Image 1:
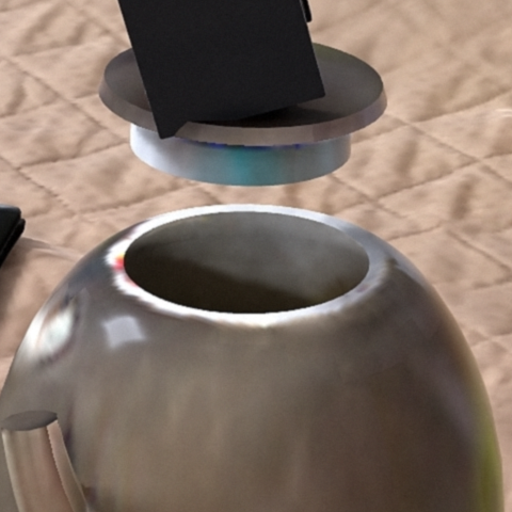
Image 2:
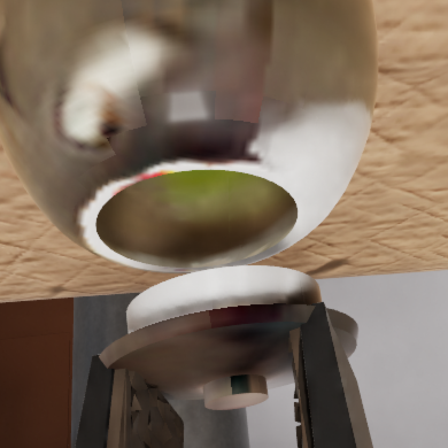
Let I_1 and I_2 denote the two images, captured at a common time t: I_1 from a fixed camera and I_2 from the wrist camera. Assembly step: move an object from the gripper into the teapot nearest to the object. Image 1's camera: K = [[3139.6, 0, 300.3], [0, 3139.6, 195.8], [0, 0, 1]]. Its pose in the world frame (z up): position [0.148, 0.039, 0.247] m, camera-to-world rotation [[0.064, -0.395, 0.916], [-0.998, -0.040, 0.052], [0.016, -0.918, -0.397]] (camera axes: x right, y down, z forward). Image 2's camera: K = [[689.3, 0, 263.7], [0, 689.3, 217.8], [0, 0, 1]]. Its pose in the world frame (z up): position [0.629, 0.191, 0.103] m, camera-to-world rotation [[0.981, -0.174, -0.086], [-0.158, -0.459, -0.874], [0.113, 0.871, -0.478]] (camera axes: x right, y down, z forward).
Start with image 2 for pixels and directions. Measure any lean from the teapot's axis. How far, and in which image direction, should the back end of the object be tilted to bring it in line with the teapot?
2° to the left
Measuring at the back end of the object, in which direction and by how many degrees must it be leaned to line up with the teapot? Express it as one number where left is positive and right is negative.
+2°
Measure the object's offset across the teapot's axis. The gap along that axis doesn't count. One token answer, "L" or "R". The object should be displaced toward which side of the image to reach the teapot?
L
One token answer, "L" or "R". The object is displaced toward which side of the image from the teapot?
R
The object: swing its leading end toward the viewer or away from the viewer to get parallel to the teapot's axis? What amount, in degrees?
Away, 1°
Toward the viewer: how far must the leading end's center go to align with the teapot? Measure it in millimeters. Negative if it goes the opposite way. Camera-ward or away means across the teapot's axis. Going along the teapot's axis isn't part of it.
-2.1
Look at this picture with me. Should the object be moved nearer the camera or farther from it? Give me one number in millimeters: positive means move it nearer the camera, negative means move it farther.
-2.1 mm
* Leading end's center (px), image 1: (240, 145)
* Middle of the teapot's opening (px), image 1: (246, 260)
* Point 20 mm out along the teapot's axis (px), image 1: (247, 145)
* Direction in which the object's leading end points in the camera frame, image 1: [-0.05, 0.93, 0.37]
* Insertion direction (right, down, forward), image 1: [-0.02, 0.92, 0.40]
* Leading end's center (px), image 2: (224, 305)
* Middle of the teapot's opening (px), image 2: (198, 224)
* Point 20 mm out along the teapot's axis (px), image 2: (206, 319)
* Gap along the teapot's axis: 18.4 mm
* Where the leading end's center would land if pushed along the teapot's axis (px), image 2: (216, 217)
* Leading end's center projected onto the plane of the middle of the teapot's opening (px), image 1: (239, 250)
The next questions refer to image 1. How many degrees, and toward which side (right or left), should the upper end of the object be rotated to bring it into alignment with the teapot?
2° to the left
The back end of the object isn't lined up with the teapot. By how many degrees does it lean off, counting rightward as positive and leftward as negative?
+2°
